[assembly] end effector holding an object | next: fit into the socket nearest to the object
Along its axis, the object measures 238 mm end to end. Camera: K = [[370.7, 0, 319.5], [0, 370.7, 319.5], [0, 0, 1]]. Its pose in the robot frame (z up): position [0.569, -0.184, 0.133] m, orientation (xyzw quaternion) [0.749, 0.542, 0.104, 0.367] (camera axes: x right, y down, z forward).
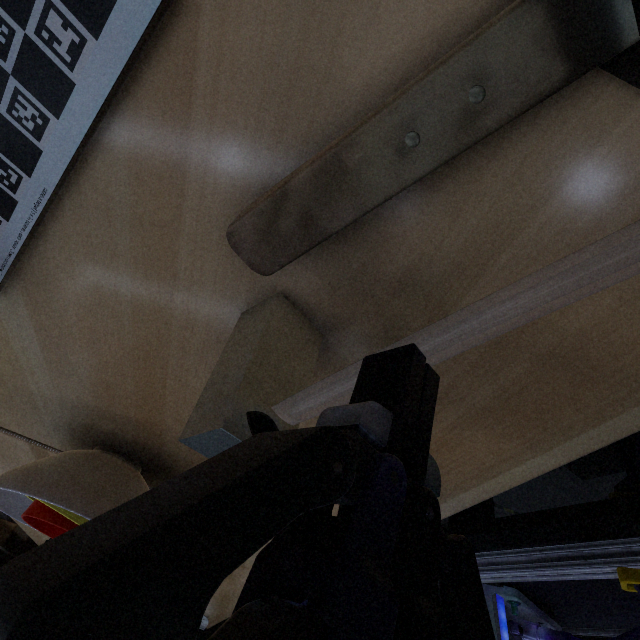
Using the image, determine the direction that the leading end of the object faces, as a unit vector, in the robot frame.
[0.29, -0.94, 0.17]

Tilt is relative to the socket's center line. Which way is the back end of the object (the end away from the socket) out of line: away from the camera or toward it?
Away from the camera

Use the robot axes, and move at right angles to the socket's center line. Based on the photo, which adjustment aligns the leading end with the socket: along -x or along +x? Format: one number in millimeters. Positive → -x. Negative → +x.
3.6

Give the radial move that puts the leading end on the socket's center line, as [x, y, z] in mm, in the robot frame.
[-3.6, -1.0, 7.8]

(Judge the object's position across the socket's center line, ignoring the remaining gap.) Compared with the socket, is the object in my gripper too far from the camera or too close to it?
It's too far from the camera.

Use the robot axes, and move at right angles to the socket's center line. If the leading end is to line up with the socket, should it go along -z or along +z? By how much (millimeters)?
7.8 mm +z

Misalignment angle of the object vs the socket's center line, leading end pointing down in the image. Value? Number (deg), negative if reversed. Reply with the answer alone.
8

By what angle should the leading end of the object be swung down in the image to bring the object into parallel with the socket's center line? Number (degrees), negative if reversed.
-8
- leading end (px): (282, 416)
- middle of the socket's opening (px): (264, 429)
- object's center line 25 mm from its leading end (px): (328, 395)
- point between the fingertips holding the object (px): (400, 365)
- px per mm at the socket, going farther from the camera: 1.9
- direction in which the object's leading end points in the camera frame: [-0.76, 0.46, 0.46]
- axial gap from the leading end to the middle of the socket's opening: 3.2 mm
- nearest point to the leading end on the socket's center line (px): (269, 428)
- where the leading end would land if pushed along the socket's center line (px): (277, 418)
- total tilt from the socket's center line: 10°
